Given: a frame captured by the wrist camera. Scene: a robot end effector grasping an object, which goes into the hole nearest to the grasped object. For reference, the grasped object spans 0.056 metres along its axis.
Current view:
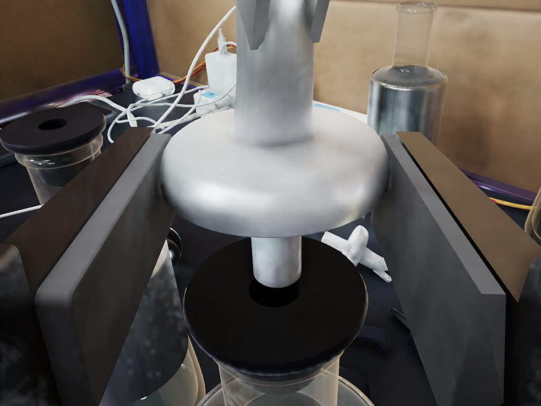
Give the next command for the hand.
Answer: Tilt the object's top 4.1° nearer to the camera, pivoting on its bottom. Shift the object 1 mm to the left. Then push it straight in.
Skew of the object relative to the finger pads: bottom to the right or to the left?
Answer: right
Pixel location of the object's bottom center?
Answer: (277, 274)
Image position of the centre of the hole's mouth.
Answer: (274, 288)
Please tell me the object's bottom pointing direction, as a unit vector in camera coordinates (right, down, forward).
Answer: [0.03, 0.87, 0.48]
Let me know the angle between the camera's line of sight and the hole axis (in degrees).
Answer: 46.4°
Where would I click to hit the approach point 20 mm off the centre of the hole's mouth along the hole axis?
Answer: (269, 194)
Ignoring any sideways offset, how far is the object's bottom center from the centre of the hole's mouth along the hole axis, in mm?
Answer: 3 mm
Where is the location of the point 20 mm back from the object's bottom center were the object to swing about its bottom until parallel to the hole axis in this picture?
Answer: (272, 175)
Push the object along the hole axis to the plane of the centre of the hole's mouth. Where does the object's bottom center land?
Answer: (278, 287)
